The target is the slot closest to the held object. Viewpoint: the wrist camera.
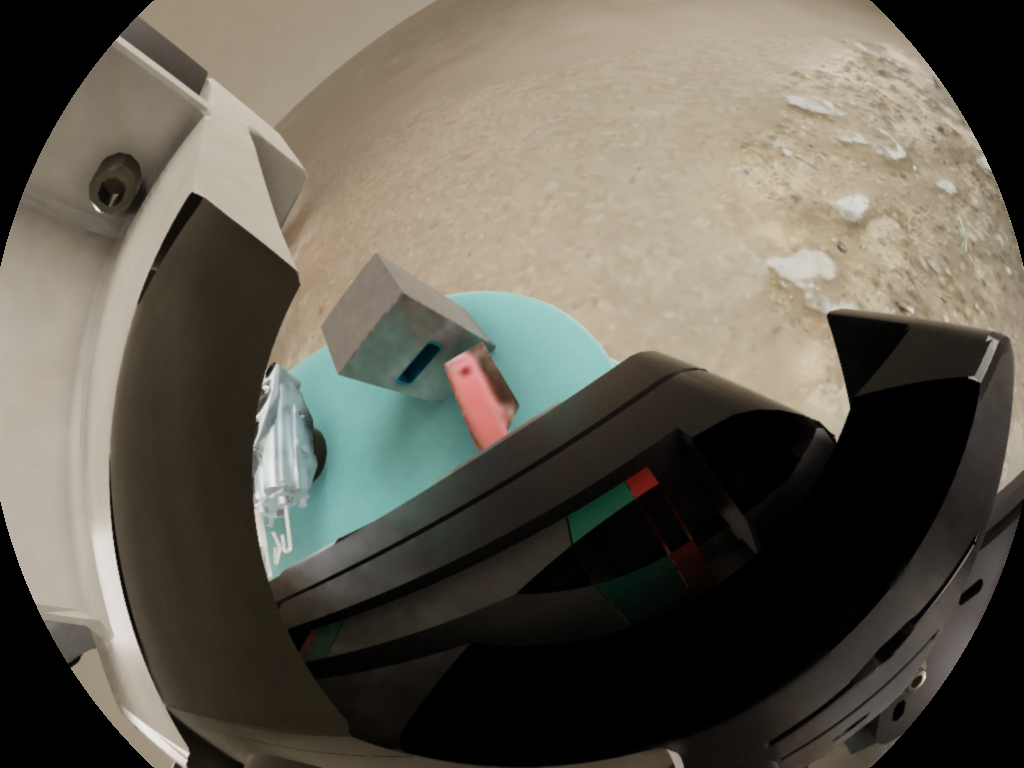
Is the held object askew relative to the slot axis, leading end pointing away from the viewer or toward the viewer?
Away
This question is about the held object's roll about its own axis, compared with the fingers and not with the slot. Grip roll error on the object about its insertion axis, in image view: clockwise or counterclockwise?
clockwise
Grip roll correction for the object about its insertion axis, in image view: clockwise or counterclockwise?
counterclockwise
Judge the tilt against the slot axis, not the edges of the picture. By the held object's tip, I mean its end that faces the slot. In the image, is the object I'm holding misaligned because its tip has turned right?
Yes
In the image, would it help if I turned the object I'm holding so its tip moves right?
No
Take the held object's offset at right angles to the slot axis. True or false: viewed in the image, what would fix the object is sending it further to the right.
False
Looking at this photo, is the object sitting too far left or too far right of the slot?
It's sitting too far right.
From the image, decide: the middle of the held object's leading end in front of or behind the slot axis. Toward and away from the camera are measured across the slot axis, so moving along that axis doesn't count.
Behind
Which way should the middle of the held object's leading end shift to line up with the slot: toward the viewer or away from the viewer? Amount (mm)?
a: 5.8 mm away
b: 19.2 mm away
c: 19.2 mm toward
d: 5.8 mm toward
d
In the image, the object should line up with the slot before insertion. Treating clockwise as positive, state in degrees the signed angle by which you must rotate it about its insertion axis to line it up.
-23.0°
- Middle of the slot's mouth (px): (419, 364)
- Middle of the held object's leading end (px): (463, 354)
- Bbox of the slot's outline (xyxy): [397, 342, 441, 384]
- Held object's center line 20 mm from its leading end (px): (483, 393)
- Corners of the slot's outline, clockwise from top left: (429, 342), (441, 348), (410, 384), (397, 379)
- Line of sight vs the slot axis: 50.6°
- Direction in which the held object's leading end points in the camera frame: [-0.43, -0.74, 0.52]
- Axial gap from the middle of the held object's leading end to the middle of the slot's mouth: 4.0 mm
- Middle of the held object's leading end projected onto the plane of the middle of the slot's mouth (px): (458, 348)
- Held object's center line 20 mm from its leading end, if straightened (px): (490, 390)
